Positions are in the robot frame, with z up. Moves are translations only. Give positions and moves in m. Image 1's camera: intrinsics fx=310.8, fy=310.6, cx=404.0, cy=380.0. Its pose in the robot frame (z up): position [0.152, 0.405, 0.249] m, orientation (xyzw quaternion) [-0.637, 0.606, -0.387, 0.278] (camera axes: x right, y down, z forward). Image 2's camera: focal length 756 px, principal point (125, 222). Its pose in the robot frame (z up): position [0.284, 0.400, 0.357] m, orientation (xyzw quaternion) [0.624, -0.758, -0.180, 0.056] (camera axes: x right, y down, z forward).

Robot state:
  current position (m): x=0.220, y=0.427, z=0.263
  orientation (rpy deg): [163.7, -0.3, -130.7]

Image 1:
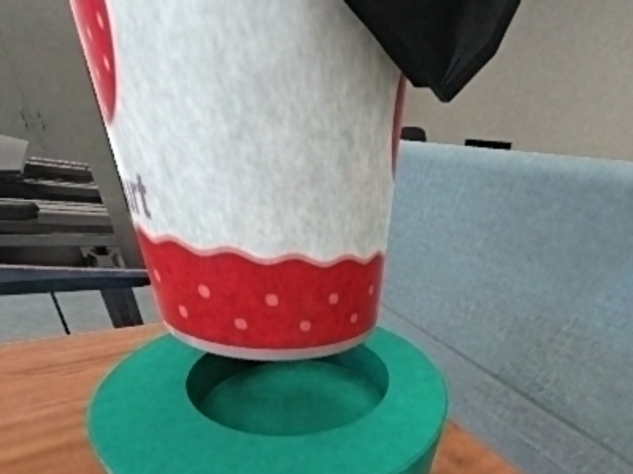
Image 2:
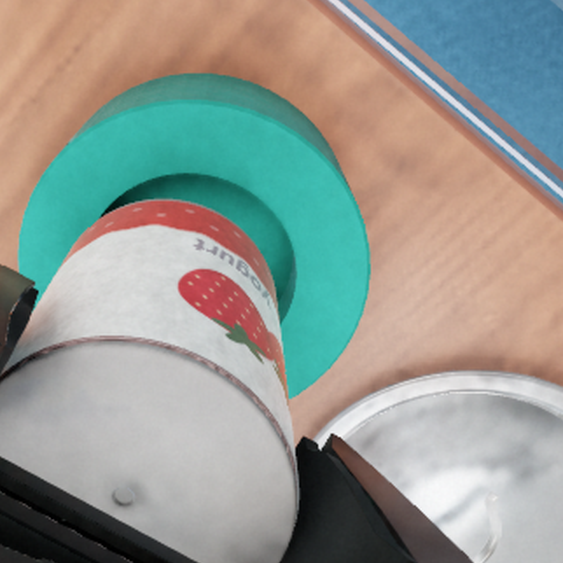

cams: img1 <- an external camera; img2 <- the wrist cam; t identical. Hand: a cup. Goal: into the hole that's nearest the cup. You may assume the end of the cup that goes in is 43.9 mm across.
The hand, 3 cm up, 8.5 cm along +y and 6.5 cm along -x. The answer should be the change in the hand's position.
x=-0.065, y=0.085, z=0.030
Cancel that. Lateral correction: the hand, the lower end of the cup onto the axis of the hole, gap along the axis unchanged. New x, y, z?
x=0.219, y=0.424, z=0.263
